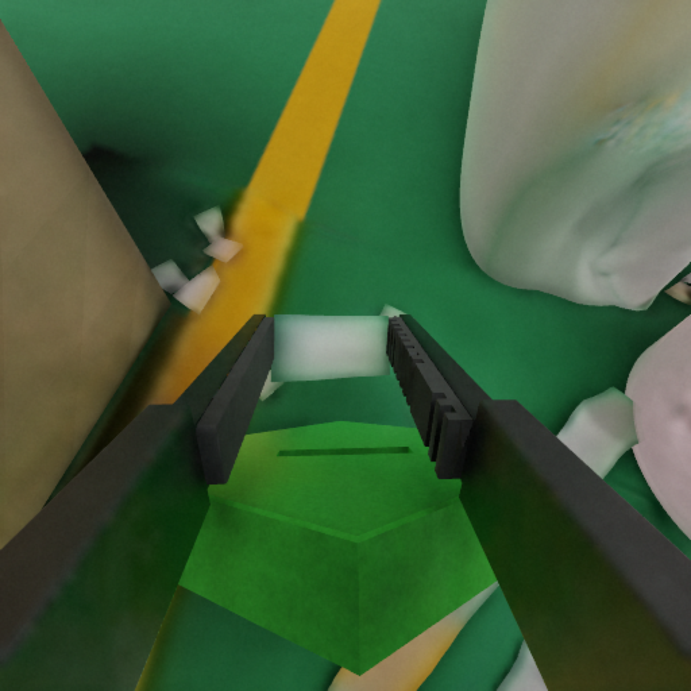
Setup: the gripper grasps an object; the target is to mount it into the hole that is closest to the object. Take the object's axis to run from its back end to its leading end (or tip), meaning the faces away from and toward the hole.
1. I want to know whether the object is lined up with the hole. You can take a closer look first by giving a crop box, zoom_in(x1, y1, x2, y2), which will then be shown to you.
zoom_in(230, 210, 500, 480)
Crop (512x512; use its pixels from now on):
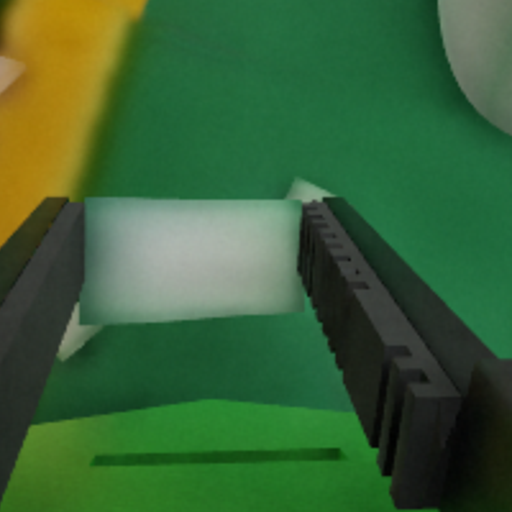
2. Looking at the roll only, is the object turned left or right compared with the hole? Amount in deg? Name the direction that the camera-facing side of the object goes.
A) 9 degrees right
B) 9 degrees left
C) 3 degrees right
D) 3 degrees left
A
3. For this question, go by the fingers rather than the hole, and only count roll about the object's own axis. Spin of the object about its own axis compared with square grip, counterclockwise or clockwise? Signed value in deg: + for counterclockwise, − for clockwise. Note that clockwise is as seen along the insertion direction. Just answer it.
9
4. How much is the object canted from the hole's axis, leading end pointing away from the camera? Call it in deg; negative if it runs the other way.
-1
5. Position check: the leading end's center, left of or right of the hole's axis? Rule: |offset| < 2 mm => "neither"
Left
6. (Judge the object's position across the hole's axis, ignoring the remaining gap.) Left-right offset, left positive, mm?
3.8 mm
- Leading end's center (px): [194, 321]
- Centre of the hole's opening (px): [219, 457]
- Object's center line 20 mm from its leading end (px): [192, 203]
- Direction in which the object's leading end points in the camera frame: [0.02, 1.00, -0.06]
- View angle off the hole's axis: 73 degrees
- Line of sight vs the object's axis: 87 degrees
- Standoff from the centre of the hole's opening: 21.9 mm
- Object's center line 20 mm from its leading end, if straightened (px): [193, 202]
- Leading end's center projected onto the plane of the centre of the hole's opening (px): [196, 454]
